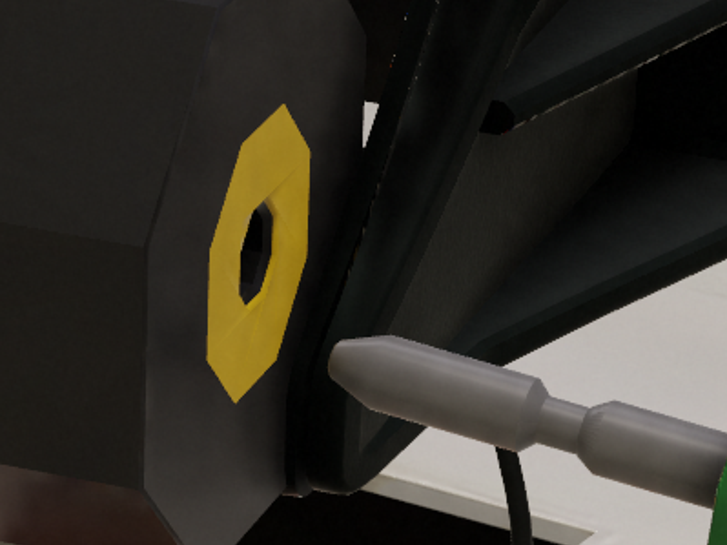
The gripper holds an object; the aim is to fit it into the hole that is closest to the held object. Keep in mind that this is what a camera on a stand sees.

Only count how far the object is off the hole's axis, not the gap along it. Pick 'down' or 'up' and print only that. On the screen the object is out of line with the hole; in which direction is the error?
down
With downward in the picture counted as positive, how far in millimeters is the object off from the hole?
+7.0 mm
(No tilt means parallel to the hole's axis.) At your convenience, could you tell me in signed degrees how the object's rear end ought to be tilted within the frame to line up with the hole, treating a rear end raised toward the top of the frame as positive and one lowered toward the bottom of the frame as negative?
+6°
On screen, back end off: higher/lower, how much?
Lower, 6°
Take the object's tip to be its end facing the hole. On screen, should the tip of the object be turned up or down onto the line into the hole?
down
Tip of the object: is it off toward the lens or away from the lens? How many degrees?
Toward the lens, 3°
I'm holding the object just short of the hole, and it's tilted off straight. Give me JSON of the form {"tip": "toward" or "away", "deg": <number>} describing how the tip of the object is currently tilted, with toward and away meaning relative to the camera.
{"tip": "toward", "deg": 3}
